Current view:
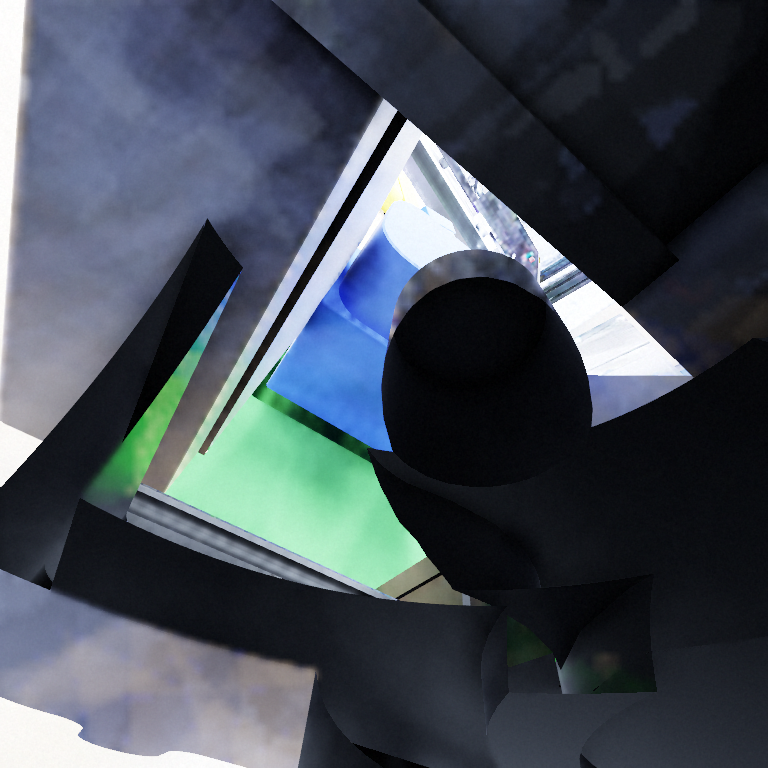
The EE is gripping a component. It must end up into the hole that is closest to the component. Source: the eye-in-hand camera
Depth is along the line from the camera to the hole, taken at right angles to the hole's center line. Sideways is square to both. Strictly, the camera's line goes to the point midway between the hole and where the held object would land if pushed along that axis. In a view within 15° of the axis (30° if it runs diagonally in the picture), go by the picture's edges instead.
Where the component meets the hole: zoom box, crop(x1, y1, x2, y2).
crop(140, 270, 490, 620)
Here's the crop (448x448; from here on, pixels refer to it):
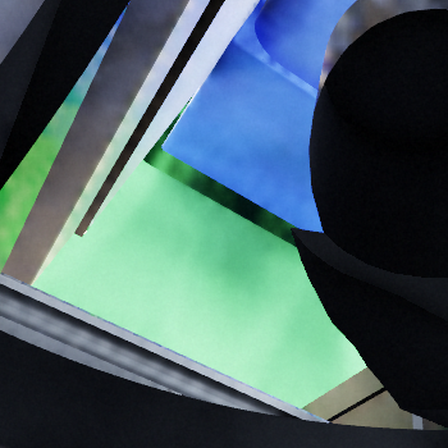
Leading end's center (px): (288, 169)
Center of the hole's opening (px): (280, 177)
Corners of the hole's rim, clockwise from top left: (197, 72), (381, 190), (367, 287), (141, 160)
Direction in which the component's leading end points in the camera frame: [-0.55, 0.53, 0.65]
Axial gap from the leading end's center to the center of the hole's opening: 3 mm
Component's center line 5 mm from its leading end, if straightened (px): (298, 160)
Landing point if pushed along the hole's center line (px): (284, 174)
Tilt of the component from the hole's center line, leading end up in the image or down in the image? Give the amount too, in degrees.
1° down
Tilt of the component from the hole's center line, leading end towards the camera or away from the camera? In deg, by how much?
1° towards
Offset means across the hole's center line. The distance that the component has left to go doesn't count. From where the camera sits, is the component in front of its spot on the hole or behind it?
behind
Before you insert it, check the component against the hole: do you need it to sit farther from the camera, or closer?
Closer
